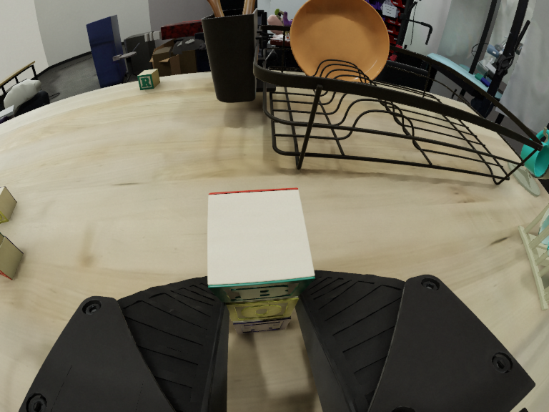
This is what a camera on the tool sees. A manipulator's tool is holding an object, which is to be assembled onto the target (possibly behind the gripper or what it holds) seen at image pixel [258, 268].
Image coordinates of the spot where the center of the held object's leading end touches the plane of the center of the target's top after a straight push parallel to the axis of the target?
(256, 268)
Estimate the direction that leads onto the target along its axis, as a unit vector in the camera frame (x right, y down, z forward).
[-0.07, 0.65, 0.76]
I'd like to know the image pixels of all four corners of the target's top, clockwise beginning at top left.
(222, 239), (288, 235), (299, 299), (224, 305)
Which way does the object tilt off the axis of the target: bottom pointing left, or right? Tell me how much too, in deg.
0.0°
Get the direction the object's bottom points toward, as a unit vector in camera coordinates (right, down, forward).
[-0.07, 0.51, 0.86]
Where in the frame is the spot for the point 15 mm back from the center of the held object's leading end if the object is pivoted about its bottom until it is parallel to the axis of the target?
(257, 243)
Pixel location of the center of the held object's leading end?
(257, 263)
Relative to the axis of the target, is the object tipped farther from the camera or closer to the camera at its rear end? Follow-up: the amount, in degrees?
9.5° closer
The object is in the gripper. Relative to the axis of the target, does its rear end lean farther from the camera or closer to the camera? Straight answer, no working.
Closer
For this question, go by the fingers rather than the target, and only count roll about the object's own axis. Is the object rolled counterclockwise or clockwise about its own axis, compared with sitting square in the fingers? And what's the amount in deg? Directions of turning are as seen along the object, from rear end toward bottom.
1.2° counterclockwise
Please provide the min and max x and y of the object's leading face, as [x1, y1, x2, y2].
[219, 226, 298, 302]
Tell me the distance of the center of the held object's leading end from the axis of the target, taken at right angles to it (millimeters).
0.7
